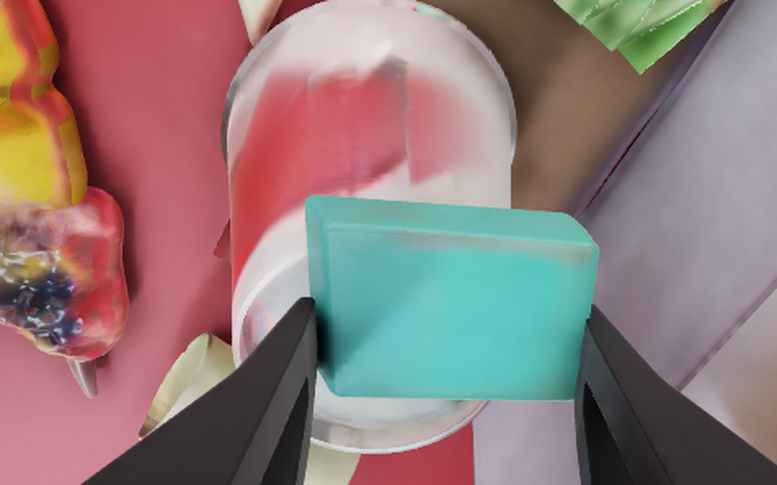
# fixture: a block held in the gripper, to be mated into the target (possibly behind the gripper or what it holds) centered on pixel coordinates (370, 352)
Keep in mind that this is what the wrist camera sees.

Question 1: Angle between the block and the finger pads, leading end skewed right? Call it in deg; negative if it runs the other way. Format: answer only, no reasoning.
0

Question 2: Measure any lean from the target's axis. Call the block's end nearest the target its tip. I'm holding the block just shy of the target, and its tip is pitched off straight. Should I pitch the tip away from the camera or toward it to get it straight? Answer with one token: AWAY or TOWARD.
AWAY

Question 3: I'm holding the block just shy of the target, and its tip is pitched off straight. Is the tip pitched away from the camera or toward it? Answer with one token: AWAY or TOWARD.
TOWARD

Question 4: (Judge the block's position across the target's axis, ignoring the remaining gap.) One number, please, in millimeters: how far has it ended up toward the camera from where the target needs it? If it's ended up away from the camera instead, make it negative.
+19.4 mm

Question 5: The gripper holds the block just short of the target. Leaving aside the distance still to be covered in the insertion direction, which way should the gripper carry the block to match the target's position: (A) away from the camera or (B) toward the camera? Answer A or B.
A

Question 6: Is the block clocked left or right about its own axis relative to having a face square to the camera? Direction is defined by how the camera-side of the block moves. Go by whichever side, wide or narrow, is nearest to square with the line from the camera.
Right

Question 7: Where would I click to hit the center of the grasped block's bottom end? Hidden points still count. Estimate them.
(440, 287)

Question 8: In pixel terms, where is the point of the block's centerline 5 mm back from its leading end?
(440, 306)

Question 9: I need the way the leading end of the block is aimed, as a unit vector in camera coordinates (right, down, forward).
[-0.05, -0.55, 0.83]

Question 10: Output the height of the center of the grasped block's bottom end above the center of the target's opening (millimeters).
3.8 mm

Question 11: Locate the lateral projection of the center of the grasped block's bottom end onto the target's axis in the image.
(369, 366)

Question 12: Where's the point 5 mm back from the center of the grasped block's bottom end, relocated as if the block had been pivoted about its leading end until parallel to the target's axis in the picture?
(439, 305)

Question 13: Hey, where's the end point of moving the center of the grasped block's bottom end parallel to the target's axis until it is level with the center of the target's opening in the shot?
(440, 274)

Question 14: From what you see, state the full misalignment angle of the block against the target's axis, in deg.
3°
